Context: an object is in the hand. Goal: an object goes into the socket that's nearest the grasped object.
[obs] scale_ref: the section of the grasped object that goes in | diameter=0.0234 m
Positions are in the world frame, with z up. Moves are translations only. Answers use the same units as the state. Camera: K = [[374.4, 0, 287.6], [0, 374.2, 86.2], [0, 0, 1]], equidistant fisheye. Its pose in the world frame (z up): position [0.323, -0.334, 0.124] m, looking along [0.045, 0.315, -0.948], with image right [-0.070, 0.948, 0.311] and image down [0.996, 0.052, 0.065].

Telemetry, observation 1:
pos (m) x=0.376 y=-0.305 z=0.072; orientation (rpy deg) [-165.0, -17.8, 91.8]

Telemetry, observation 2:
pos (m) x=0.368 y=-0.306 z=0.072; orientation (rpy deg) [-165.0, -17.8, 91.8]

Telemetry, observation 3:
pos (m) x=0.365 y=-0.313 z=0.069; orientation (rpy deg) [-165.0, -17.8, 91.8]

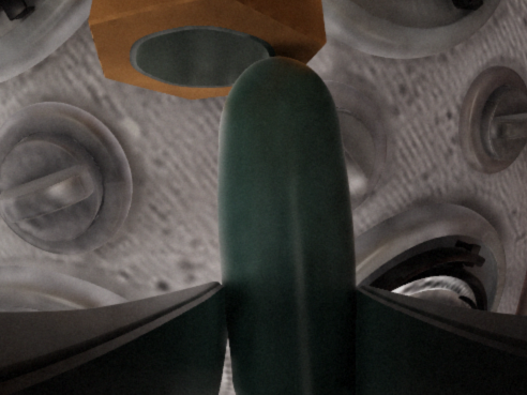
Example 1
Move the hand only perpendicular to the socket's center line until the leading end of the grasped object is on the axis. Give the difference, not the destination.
x=0.002 y=-0.015 z=-0.004

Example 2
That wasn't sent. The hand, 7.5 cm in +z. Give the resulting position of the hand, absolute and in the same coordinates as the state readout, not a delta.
x=0.365 y=-0.313 z=0.144
